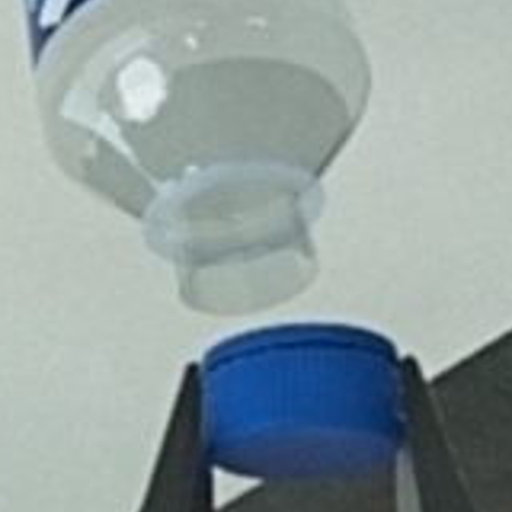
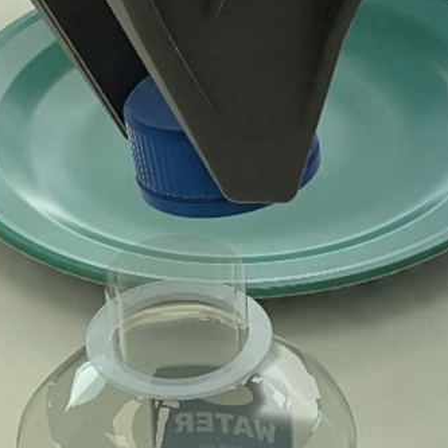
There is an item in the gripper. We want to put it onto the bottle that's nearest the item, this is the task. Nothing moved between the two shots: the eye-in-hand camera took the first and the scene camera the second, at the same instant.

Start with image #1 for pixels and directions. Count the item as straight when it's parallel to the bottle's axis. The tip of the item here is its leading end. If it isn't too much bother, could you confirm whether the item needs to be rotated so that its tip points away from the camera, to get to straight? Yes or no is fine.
Yes

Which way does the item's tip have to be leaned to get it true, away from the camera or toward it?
Away

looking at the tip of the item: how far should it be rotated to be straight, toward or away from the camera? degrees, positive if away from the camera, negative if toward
+2.6°

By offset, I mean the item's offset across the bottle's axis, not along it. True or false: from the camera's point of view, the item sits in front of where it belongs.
True

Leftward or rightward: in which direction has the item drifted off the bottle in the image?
Rightward

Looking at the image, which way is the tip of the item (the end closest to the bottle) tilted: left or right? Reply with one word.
right
